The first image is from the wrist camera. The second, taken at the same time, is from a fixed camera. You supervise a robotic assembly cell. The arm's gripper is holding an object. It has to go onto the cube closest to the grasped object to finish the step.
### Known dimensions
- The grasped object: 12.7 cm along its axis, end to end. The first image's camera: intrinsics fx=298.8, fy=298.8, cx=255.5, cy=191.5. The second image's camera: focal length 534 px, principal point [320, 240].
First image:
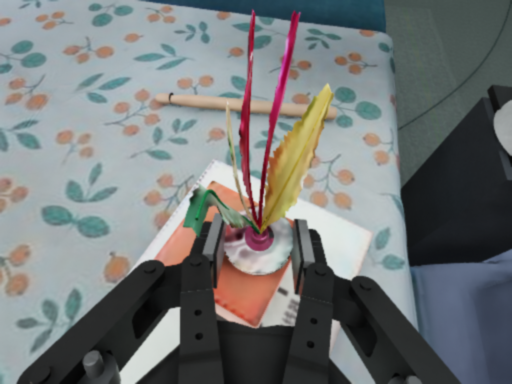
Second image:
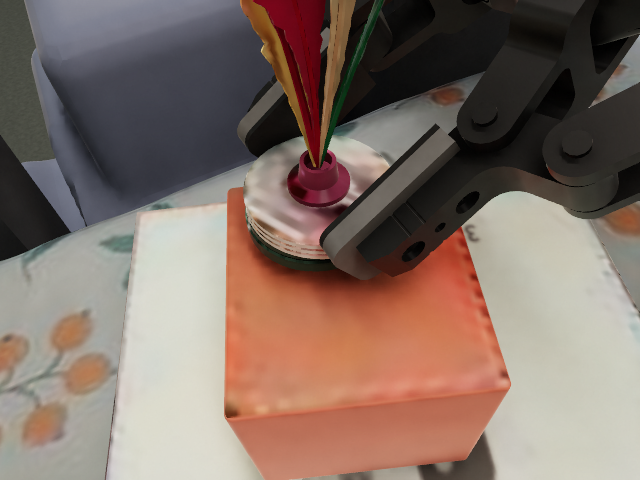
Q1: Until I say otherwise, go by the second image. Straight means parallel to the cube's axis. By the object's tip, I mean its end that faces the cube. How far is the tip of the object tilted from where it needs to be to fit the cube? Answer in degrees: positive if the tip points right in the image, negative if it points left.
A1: -2°
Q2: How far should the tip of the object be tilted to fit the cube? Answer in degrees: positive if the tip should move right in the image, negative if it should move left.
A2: +2°
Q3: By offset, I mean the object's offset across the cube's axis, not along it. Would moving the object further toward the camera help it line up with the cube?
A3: Yes
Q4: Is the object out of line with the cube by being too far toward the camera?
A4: No
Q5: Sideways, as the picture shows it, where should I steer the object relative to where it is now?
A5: Further right
